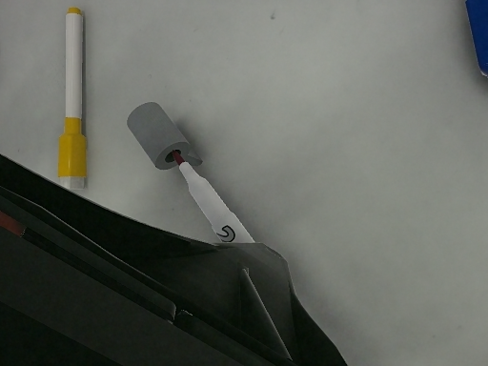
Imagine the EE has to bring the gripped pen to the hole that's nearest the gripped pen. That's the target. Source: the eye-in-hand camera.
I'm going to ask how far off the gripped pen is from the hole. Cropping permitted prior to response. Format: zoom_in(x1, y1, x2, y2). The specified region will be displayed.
zoom_in(140, 110, 240, 210)
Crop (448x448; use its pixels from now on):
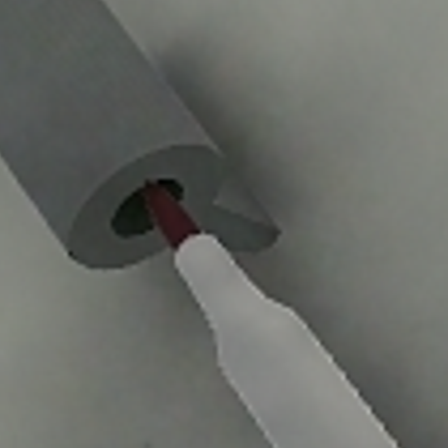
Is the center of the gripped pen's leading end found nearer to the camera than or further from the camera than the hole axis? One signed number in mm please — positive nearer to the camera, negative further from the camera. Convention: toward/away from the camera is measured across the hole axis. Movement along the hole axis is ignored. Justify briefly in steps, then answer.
Leading end at (145,181), hole at (147,208)
Gap along the axis ≈ 0.5 mm
Pushed straight in, it lands at (142,178)
Its miss has a component of 27.4 px nearer to the camera
Scale that way ≈ 5.31 px/mm
Offset = 27.4 / 5.31 = 5.2 mm
Answer: +5.2
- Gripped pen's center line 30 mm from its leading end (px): (309,410)
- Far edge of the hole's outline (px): (159,225)
